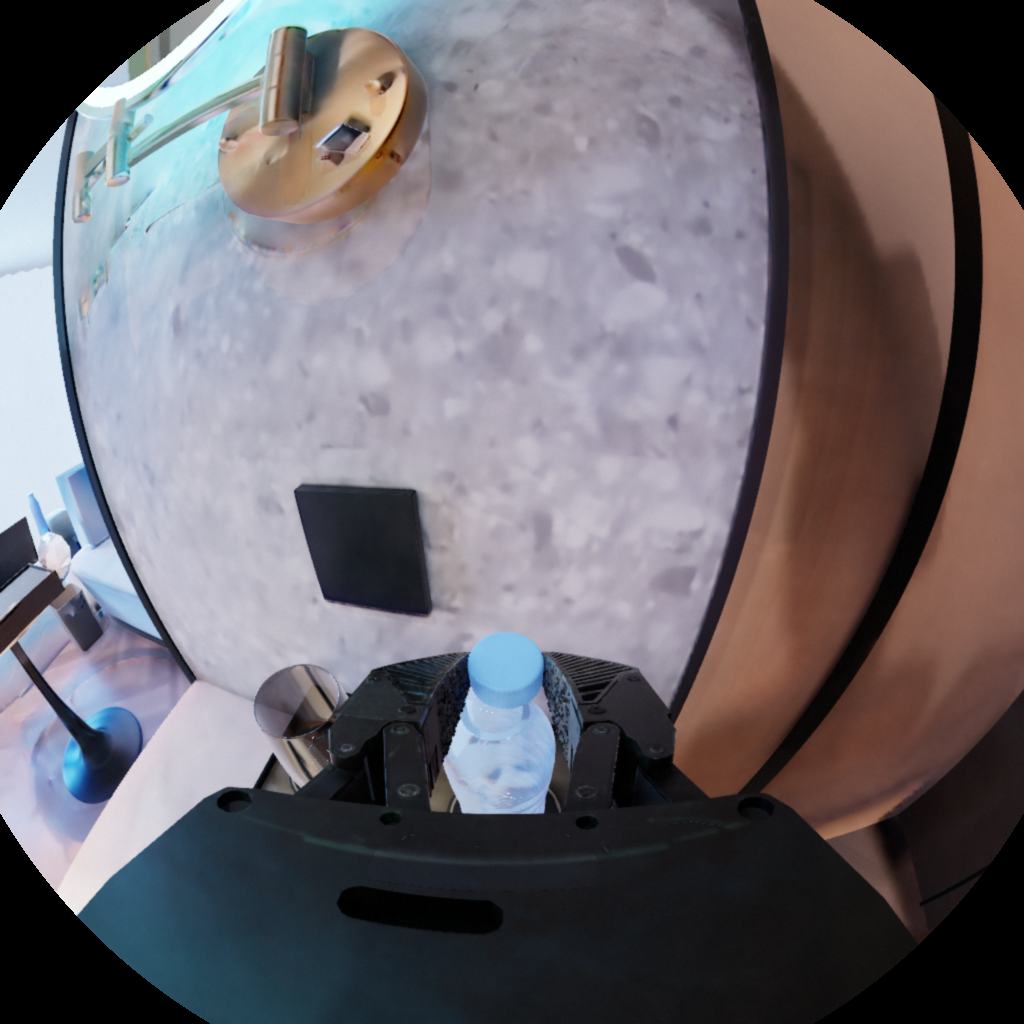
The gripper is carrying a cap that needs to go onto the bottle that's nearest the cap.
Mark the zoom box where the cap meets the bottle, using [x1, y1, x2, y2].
[440, 620, 570, 750]
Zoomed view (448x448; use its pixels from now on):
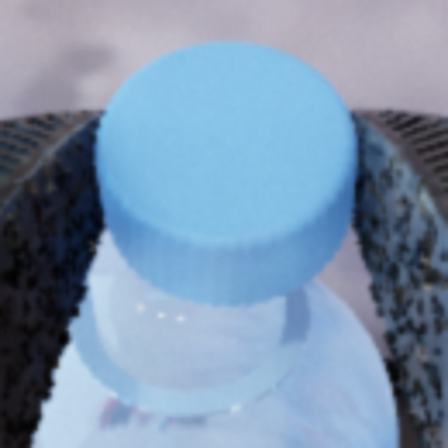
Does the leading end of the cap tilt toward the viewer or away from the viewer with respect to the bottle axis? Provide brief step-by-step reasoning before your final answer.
Leading end at [228, 200]
10 mm back along its center line: [226, 155]
If it were straight, that would be at [227, 147]
The difference has a component of 7.0 px toward the viewer
At about 6.33 px/mm, that's 7.0 / 6.33 = 1.1 mm
Its top leans asin(1.1 / 10) = 6° that way, so its leading end points away from the viewer
Answer: Away
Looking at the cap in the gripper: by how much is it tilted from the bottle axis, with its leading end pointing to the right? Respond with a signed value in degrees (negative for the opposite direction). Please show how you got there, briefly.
Leading end at [228, 200]
10 mm back along its center line: [226, 155]
If it were straight, that would be at [227, 147]
The difference has a component of 1.0 px to the left
At about 8.58 px/mm, that's 1.0 / 8.58 = 0.1 mm
Its top leans asin(0.1 / 10) = 1° that way, so its leading end points to the right
Answer: 1
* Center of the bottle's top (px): [187, 270]
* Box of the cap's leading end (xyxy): [104, 103, 353, 307]
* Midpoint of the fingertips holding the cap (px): [229, 159]
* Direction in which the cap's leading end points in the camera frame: [0.02, 0.83, 0.56]
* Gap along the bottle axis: 14.5 mm
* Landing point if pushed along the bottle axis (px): [231, 269]
